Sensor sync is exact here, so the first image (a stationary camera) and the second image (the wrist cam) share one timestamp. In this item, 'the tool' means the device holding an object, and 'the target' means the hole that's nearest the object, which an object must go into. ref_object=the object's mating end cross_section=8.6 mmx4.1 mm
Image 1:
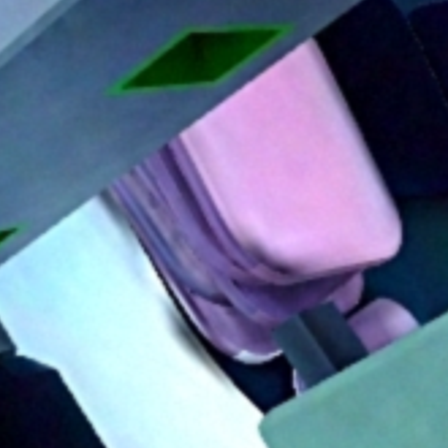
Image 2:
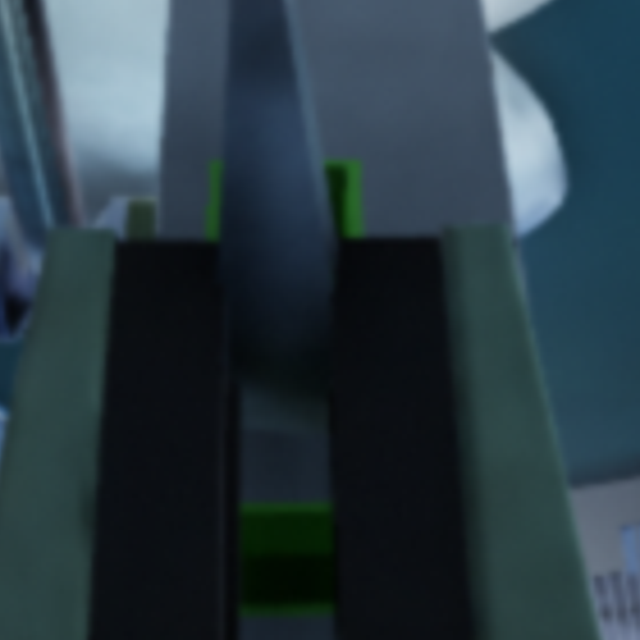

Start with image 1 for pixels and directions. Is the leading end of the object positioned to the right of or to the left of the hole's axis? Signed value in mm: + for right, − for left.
-3.9

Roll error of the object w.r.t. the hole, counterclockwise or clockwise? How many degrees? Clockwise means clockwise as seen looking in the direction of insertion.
7 degrees clockwise

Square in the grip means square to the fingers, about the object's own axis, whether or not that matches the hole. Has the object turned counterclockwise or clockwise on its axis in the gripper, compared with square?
Clockwise

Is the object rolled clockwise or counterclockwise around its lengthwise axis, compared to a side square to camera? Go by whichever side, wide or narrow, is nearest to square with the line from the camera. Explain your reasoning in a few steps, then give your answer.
Across its leading end, its midline runs from [288, 325] to [314, 306]
Square to the camera, that would run from [285, 326] to [317, 305]
So it's rolled about 28° counterclockwise
So: Counterclockwise

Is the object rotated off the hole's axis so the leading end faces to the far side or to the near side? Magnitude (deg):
2 degrees to the far side

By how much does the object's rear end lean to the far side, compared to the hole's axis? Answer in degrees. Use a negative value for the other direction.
-2
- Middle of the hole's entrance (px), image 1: [203, 58]
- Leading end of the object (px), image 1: [301, 316]
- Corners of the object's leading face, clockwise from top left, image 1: [269, 332], [296, 312], [332, 299], [306, 319]
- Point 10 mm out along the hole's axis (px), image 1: [258, 158]
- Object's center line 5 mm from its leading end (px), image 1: [330, 358]
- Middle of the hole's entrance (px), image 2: [294, 558]
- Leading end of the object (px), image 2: [289, 411]
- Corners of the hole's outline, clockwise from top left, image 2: [219, 513], [365, 510], [371, 603], [219, 606]
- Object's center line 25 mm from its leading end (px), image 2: [280, 289]
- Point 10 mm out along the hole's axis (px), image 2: [293, 523]
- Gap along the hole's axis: 24.5 mm
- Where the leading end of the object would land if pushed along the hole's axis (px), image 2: [291, 513]
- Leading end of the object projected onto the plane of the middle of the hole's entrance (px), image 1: [171, 84]
